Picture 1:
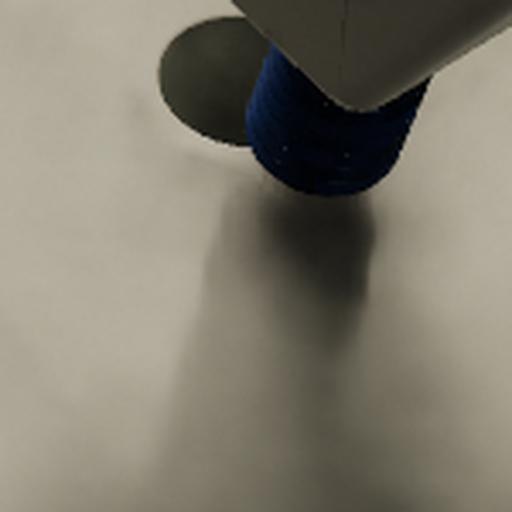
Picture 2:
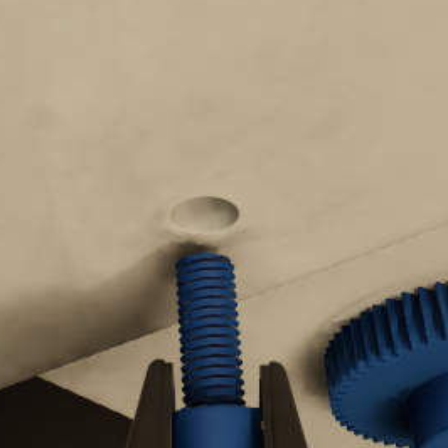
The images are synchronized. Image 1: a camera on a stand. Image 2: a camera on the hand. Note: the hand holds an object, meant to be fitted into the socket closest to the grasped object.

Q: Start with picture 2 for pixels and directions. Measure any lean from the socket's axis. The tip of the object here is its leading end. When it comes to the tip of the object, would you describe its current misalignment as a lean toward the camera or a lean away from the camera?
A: Toward
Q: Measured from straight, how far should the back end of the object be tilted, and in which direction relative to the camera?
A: 9°, toward the camera
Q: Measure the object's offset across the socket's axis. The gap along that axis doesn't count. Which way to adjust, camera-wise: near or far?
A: Near.
